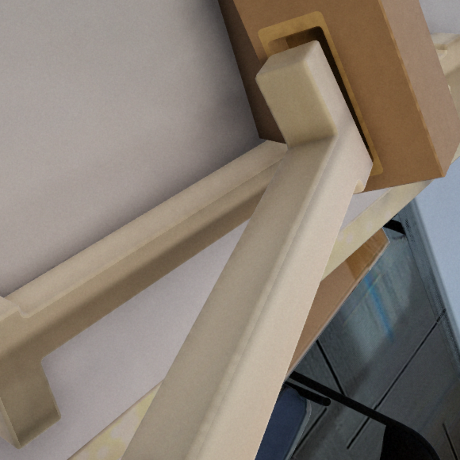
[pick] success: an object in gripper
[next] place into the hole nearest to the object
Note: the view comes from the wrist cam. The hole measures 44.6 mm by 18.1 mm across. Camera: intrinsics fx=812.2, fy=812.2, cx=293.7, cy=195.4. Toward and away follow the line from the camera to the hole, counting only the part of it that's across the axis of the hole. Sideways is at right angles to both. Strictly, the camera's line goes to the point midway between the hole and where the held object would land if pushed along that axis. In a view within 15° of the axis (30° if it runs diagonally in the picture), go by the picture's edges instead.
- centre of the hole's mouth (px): (321, 103)
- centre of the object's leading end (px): (323, 110)
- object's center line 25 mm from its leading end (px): (302, 152)
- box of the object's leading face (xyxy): [268, 37, 374, 177]
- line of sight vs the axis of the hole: 31 degrees
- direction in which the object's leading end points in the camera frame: [0.25, -0.53, 0.81]
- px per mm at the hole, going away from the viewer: 2.9
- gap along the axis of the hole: 3.1 mm
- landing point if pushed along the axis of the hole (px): (326, 106)
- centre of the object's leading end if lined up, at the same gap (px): (318, 107)
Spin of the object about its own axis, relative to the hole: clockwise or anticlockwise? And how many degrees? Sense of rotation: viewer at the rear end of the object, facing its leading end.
1 degree anticlockwise
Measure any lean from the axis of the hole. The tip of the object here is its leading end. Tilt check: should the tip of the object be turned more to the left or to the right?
right
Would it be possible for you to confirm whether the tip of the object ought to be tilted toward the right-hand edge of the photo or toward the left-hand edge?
It ought to be tilted toward the right-hand edge.
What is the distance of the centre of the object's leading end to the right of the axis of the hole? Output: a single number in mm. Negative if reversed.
+1.7
